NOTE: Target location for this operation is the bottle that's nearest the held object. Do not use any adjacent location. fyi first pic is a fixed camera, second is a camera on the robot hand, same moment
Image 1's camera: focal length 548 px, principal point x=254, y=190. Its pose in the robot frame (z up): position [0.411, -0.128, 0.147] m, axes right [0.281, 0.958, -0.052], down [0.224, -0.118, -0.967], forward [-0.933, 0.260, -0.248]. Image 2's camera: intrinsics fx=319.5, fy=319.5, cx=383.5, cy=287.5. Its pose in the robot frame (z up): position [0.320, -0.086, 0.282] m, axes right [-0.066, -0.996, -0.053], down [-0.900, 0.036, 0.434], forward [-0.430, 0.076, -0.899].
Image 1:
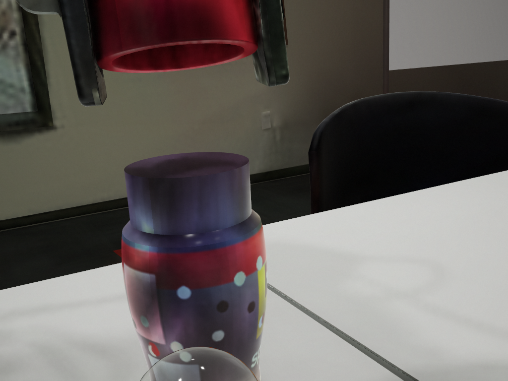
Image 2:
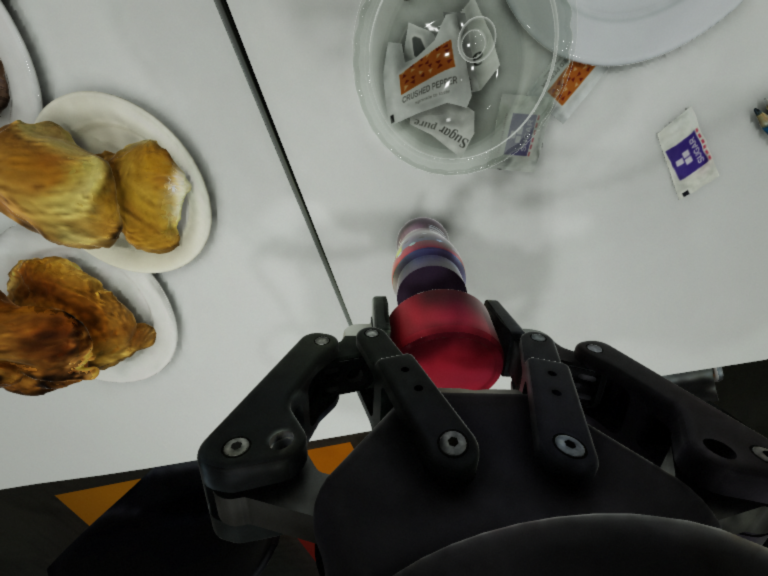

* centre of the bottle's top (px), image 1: x=187, y=163
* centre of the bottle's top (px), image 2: x=431, y=297
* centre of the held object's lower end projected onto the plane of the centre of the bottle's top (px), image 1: x=188, y=163
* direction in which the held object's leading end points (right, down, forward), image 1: [0.13, 0.99, 0.08]
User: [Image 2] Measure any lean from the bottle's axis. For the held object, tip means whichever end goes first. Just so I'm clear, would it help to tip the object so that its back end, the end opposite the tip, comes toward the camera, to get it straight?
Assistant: Yes
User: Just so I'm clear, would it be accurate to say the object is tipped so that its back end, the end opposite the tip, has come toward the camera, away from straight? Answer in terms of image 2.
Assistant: No
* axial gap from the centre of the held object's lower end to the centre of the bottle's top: 34.6 mm
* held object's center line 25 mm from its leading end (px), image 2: x=443, y=368
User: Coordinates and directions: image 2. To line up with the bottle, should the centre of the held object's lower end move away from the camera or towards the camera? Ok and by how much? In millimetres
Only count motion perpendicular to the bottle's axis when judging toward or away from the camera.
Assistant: away, 0.4 mm
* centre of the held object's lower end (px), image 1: x=179, y=58
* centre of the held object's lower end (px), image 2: x=437, y=329
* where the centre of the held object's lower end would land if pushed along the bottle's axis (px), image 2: x=431, y=297
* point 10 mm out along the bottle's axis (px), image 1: x=185, y=134
